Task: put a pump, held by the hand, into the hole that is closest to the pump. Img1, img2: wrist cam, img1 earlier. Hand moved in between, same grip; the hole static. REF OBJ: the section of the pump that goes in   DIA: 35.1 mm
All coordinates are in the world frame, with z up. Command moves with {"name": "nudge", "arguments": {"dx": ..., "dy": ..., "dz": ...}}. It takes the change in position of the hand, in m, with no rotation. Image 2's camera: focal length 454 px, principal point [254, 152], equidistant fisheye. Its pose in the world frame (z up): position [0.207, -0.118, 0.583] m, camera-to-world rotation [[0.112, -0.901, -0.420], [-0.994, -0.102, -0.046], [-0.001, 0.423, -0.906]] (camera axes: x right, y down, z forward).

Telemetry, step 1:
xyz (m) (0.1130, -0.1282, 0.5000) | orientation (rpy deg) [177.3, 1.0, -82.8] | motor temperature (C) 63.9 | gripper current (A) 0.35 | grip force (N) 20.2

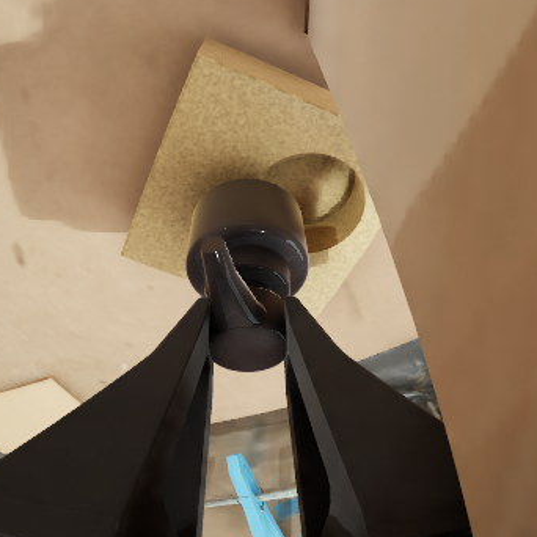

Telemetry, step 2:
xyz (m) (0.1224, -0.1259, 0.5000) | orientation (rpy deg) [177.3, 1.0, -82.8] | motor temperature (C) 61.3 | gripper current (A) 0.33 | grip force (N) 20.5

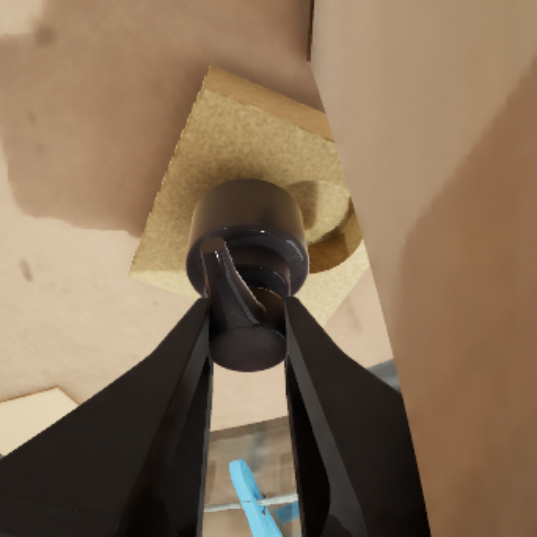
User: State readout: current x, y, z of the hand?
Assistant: (0.1224, -0.1259, 0.5000)
